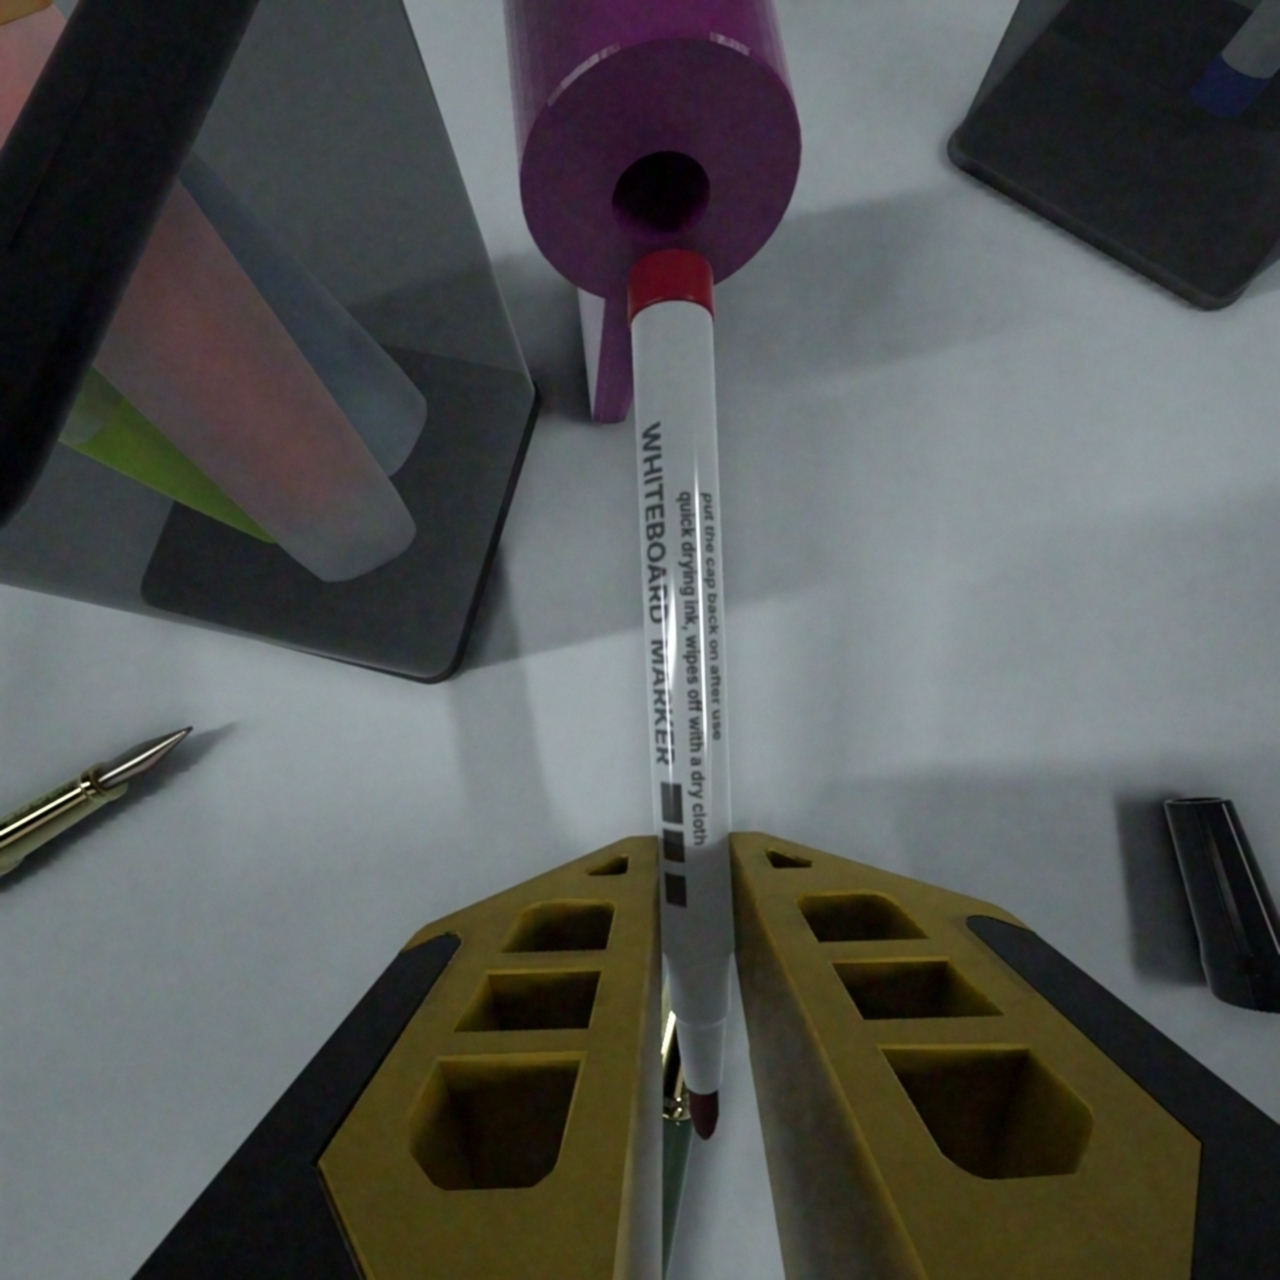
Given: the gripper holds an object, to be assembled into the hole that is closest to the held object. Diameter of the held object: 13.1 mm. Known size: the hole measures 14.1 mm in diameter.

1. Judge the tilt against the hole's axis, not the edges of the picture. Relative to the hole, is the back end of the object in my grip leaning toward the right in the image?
No

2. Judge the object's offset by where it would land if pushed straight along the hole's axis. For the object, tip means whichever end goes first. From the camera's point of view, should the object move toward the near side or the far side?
Toward the near side.

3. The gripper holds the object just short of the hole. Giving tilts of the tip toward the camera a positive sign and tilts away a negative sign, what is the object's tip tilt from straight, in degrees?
+9°
